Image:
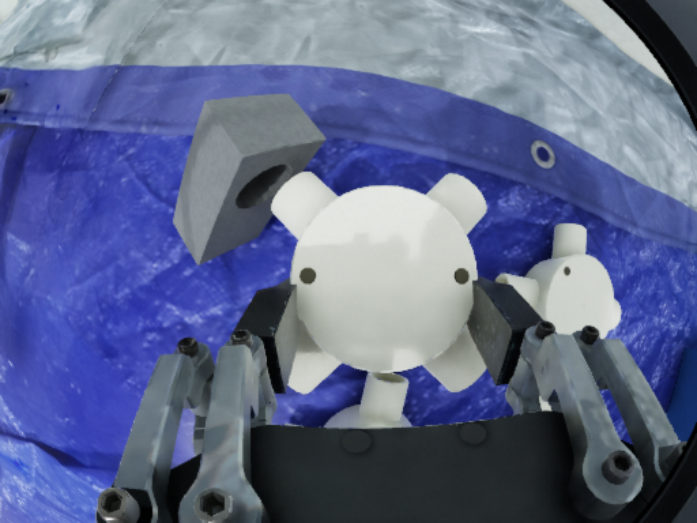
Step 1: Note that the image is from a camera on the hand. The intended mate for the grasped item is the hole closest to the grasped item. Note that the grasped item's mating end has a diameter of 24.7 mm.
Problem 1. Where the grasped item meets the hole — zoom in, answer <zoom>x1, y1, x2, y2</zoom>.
<zoom>180, 70, 530, 420</zoom>
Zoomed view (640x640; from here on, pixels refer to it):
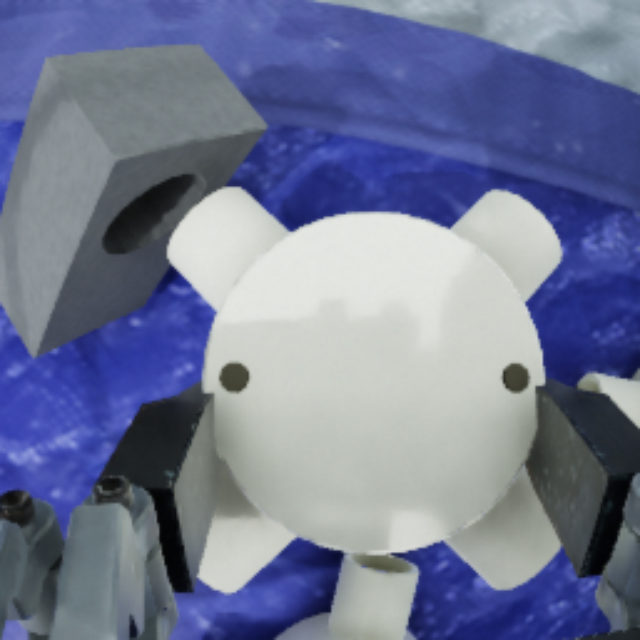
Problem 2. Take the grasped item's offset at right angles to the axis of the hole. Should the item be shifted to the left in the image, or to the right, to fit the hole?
It should be shifted to the left.
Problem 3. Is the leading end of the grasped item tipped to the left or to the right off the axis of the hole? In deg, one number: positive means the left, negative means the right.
8
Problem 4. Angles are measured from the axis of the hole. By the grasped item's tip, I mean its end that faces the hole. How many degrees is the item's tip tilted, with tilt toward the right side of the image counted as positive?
-8°
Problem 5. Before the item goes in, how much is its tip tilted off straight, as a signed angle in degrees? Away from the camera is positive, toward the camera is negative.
+5°
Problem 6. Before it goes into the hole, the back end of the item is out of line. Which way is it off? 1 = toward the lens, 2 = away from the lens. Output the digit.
1
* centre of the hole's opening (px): (155, 215)
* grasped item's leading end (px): (205, 224)
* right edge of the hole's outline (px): (205, 179)
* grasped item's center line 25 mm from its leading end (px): (277, 295)
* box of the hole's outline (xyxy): [102, 173, 205, 254]
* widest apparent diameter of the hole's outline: 122 px
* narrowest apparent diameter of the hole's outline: 46 px
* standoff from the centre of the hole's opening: 9.4 mm
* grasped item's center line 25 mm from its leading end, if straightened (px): (265, 307)
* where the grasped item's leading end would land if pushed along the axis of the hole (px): (184, 195)
